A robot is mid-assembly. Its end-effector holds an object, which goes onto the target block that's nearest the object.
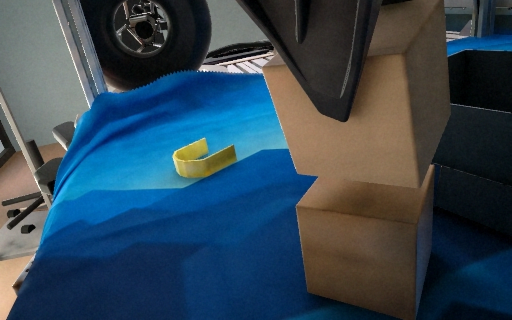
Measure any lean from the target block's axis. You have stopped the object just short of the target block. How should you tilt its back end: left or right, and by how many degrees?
Right, 7.3°
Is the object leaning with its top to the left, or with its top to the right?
Top to the left
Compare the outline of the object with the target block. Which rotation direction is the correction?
Counterclockwise
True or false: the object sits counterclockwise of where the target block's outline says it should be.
False.
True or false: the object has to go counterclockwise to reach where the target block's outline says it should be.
True.
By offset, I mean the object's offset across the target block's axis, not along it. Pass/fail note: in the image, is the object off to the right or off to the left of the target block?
Off to the right
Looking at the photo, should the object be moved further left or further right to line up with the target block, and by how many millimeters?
Further left, 3.8 mm
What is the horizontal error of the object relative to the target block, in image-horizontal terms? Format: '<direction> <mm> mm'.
right 3.8 mm
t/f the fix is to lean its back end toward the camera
false
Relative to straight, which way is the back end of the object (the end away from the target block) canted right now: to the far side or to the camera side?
Camera side
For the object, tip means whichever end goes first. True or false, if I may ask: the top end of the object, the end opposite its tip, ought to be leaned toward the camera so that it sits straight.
False
